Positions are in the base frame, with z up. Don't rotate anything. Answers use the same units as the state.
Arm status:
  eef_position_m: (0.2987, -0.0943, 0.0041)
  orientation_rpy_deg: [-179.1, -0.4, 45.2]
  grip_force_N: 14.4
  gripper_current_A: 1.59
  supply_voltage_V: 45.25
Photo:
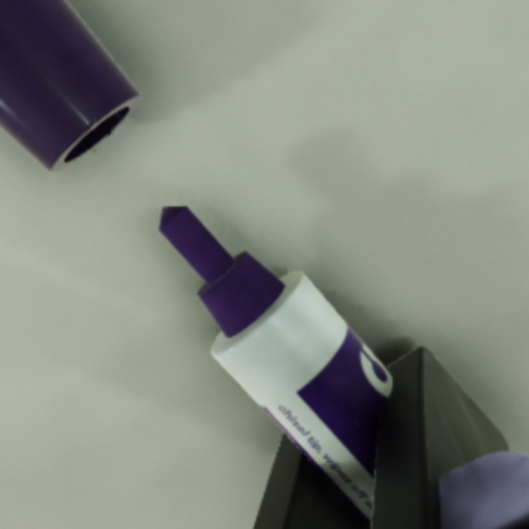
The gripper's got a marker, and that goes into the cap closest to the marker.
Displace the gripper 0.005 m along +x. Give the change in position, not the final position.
(0.0050, 0.0000, 0.0000)
